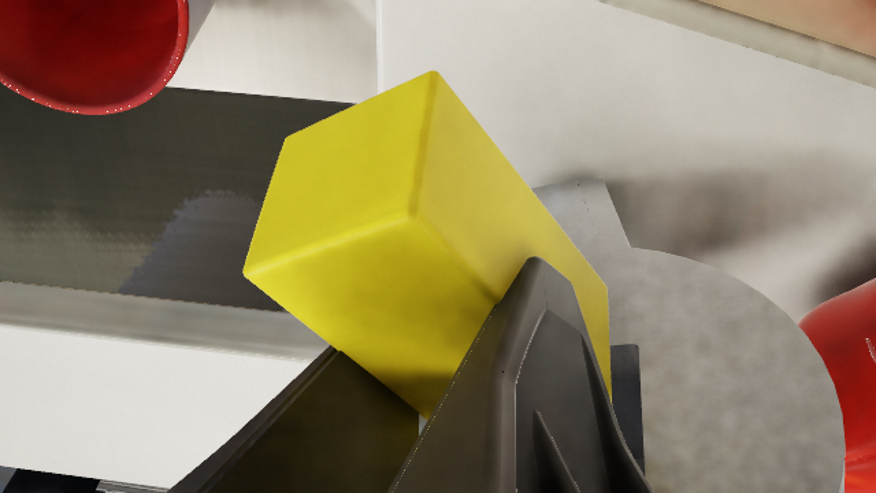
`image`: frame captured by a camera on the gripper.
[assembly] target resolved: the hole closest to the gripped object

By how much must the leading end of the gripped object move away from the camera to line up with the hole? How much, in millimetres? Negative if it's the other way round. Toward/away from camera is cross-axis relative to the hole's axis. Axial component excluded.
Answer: -4.2
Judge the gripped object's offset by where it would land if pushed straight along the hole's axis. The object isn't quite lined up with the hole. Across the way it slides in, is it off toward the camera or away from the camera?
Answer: away
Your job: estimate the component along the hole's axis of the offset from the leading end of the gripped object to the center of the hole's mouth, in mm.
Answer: 7.7 mm
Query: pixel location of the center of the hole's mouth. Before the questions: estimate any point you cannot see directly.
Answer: [550, 414]
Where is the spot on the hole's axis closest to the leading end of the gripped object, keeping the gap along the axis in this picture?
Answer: [542, 387]
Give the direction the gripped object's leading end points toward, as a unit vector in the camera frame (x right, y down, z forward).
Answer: [0.55, 0.56, 0.62]
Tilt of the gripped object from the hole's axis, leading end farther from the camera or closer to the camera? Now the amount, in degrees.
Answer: farther, 6.9°
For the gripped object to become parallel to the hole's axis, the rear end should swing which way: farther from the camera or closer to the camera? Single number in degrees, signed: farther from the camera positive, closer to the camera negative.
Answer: +6.9
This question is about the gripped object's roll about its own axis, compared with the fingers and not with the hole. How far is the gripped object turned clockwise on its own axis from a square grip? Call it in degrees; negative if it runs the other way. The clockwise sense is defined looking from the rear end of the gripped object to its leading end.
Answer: +1.1
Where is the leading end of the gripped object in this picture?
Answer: [539, 370]
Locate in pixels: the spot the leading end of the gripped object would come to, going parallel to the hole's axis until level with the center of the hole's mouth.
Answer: [547, 397]
